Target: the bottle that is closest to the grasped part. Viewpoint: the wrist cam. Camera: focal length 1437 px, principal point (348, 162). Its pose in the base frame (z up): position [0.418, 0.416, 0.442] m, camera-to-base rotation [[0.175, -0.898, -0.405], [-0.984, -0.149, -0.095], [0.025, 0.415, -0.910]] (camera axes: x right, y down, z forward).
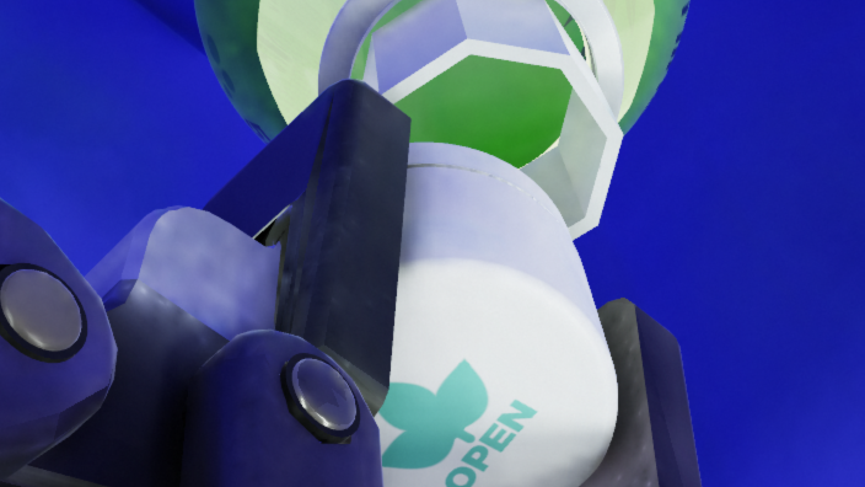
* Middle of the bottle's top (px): (491, 161)
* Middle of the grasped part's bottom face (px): (417, 284)
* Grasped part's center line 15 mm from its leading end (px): (430, 379)
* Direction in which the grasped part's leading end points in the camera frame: [-0.03, -0.46, 0.89]
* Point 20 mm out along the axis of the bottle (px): (520, 265)
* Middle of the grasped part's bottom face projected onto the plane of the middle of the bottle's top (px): (413, 260)
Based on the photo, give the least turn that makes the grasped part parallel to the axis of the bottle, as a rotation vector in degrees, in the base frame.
[-1, 3, 0]
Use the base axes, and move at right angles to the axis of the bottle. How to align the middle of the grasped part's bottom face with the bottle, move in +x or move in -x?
+x
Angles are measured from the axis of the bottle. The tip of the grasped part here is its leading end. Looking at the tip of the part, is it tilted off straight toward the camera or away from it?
Toward
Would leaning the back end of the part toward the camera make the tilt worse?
No
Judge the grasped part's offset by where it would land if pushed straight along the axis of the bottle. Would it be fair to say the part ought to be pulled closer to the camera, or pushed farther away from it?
pulled
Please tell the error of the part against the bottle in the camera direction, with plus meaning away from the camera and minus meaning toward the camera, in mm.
+8.6 mm
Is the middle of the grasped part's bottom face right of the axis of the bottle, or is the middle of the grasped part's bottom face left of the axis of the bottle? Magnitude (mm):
9.0 mm left
